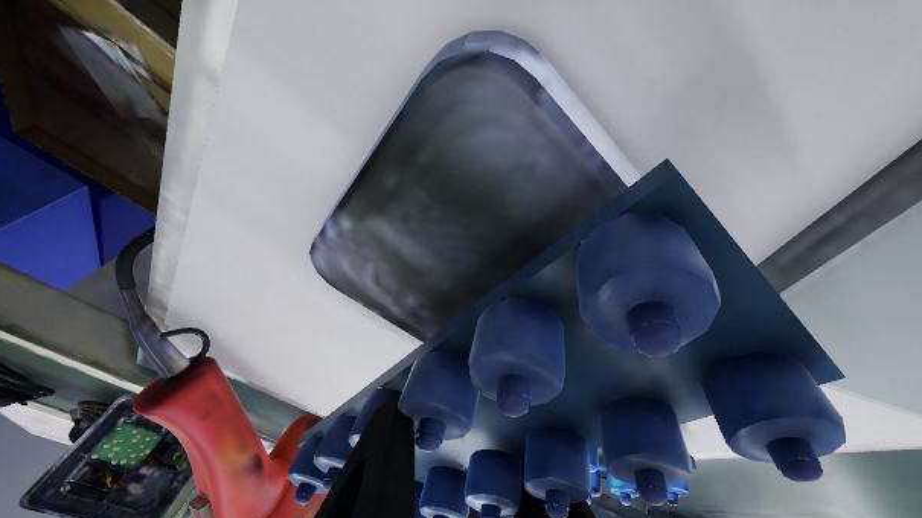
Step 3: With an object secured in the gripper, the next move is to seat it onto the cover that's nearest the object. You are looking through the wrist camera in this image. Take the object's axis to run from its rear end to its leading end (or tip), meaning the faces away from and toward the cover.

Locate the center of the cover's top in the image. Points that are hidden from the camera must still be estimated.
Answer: (489, 287)

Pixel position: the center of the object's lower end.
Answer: (478, 406)

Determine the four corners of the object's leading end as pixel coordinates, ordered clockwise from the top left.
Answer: (305, 432), (667, 157), (827, 354), (418, 486)

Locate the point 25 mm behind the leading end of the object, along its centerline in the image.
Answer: (463, 491)

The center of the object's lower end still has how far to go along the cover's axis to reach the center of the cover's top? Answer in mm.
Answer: 36.8 mm

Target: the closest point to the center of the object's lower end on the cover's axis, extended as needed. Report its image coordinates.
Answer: (467, 378)

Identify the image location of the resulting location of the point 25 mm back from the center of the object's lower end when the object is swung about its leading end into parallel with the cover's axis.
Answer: (460, 494)

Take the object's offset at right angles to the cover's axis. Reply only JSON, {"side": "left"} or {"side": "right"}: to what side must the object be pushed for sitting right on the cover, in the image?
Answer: {"side": "left"}

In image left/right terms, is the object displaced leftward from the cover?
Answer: No

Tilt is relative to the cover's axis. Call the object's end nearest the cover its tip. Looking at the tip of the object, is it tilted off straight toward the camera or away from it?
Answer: Away

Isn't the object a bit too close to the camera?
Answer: No

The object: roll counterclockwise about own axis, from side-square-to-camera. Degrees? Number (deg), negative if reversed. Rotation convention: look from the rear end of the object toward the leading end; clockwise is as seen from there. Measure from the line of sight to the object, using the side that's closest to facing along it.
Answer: -35

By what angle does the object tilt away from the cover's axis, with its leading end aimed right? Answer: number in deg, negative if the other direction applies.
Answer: -1

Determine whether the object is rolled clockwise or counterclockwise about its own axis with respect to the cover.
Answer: counterclockwise

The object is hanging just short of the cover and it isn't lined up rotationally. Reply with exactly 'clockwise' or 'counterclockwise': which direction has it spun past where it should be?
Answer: counterclockwise
